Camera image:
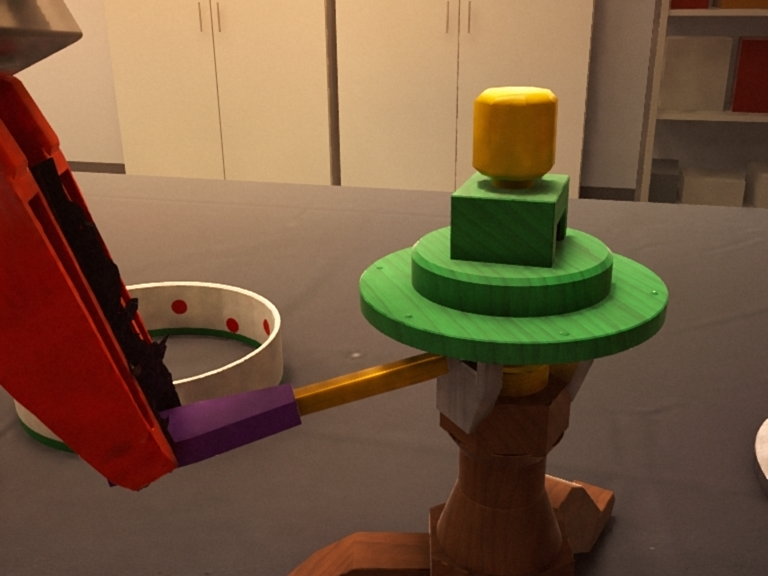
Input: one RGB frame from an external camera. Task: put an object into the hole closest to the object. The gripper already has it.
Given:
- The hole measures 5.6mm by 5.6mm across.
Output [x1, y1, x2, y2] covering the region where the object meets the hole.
[300, 270, 510, 480]
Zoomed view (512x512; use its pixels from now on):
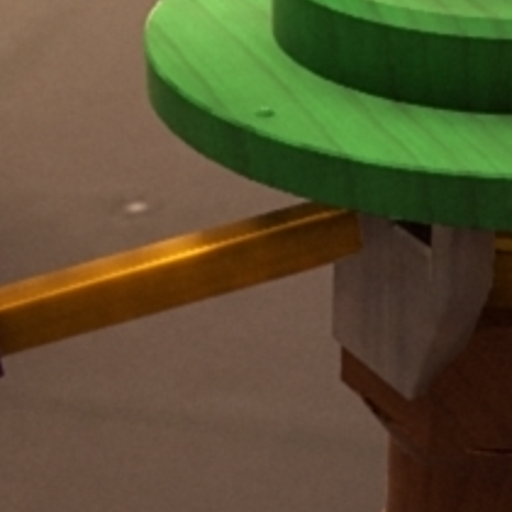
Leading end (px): [358, 221]
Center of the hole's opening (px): [410, 209]
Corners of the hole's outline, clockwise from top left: [393, 168], [429, 192], [427, 251], [392, 226]
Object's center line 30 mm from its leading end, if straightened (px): [53, 299]
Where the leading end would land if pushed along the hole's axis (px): [408, 209]
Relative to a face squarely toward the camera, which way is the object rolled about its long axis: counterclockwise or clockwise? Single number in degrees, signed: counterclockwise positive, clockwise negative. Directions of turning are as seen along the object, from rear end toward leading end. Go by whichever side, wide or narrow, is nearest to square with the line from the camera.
-27
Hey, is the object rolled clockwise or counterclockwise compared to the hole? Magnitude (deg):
Counterclockwise, 4°
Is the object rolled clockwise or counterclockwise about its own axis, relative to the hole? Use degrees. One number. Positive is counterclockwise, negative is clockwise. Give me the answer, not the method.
4
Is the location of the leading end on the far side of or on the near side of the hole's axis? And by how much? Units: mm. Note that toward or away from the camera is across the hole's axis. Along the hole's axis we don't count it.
0 mm
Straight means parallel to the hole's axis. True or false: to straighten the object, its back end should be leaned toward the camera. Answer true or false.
true
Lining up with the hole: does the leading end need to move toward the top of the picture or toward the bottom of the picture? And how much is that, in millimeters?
0 mm
